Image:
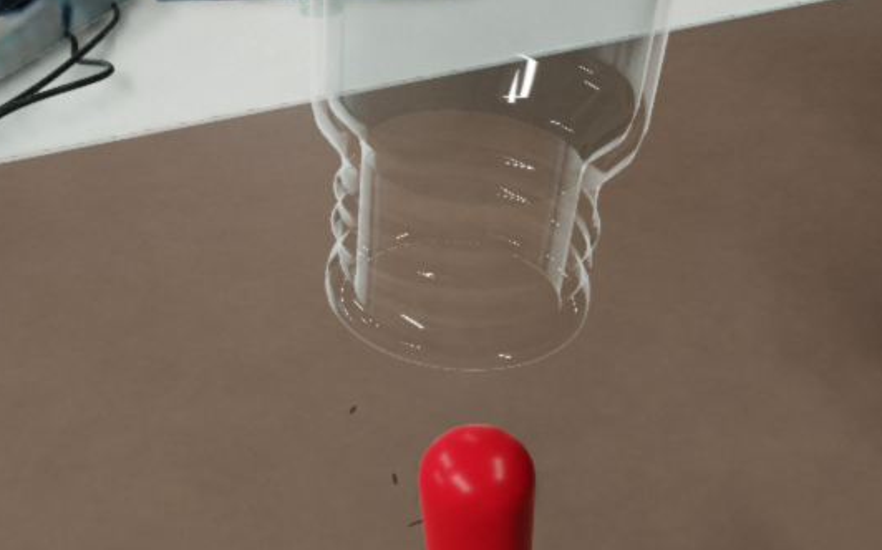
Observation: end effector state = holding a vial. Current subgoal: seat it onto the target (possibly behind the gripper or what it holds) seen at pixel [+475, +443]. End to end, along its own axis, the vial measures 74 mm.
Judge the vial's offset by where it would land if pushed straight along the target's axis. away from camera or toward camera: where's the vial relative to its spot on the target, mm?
toward camera, 4 mm
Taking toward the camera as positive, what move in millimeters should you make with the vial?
-4 mm
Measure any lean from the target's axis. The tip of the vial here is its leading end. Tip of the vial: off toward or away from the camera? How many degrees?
Toward, 2°
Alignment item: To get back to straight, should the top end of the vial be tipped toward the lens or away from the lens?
The top end should be tipped 2° toward the lens.
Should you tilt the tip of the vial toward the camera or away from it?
away
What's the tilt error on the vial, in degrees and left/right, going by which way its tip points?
8° left
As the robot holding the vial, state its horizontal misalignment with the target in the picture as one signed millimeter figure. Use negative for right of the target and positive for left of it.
+1 mm
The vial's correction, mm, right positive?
1 mm
